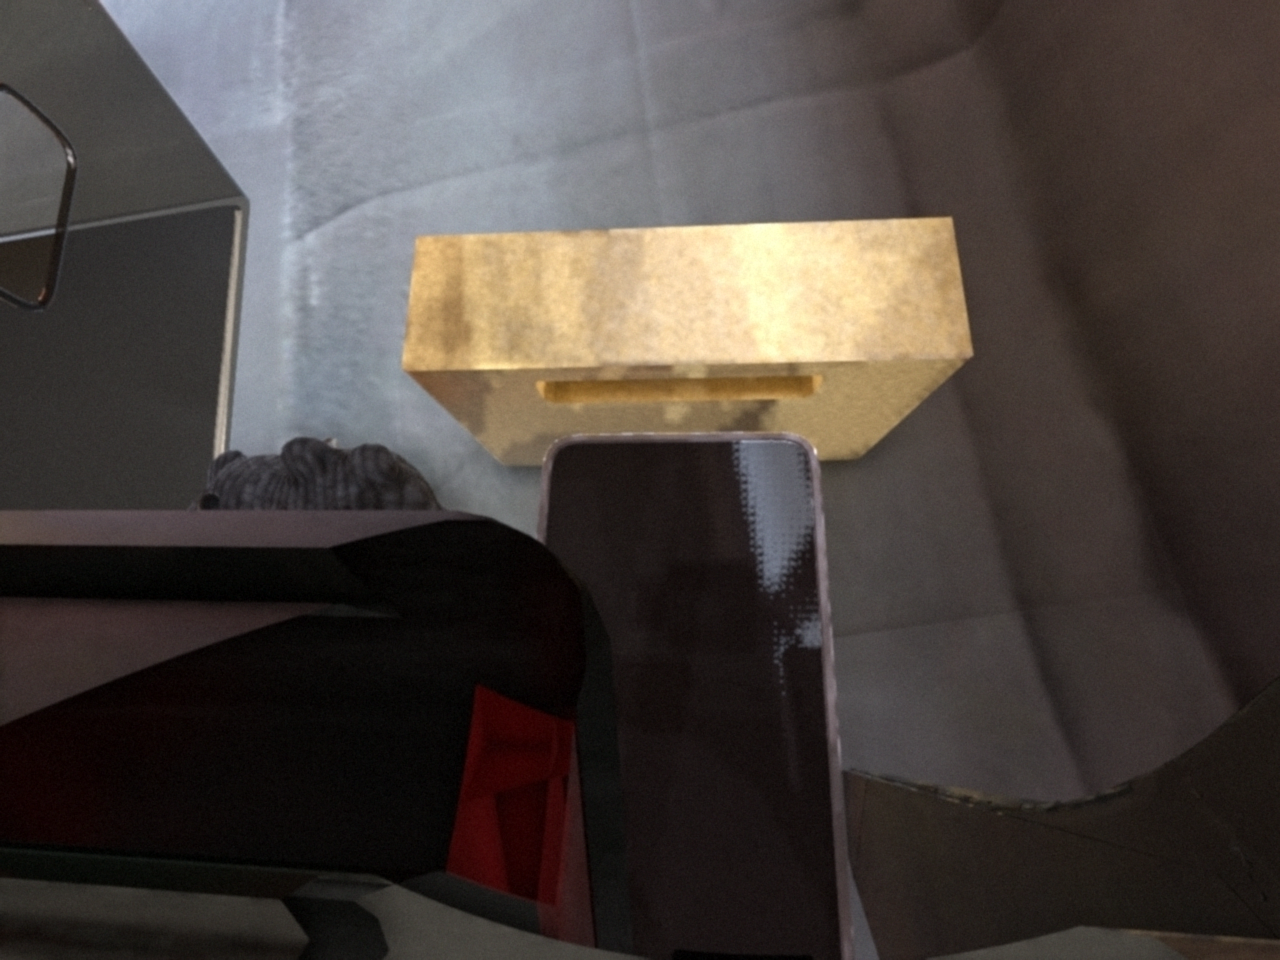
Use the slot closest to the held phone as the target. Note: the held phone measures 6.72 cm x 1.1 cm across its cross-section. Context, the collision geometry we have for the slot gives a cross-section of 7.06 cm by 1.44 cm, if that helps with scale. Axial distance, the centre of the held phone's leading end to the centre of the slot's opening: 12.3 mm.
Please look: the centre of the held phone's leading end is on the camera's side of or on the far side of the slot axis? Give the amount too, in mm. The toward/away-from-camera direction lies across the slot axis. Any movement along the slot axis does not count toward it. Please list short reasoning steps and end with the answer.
Leading end at (678, 438), slot at (677, 390)
Gap along the axis ≈ 12.3 mm
Pushed straight in, it lands at (677, 393)
Its miss has a component of 3.0 px away from the camera
Scale that way ≈ 1.54 px/mm
Offset = 3.0 / 1.54 = 1.9 mm
=> 1.9 mm to the far side

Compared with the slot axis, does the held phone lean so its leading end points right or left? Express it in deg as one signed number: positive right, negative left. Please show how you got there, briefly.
Leading end at (678, 438)
50 mm back along its center line: (676, 644)
If it were straight, that would be at (681, 644)
The difference has a component of 5.2 px left
At about 4.38 px/mm, that's 5.2 / 4.38 = 1.2 mm
Its tail end leans asin(1.2 / 50) = 1° that way, so its leading end points right
=> 1

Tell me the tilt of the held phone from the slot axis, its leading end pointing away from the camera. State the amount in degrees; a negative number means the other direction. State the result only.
4

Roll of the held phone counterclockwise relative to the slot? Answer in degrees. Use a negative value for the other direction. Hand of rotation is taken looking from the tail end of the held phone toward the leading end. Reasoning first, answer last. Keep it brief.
Across its leading end, its midline runs from (561, 439) to (800, 437)
Matched to the slot, that would run from (559, 437) to (799, 439)
So it's rolled about 3° counterclockwise
=> 3
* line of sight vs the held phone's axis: 68°
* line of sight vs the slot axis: 67°
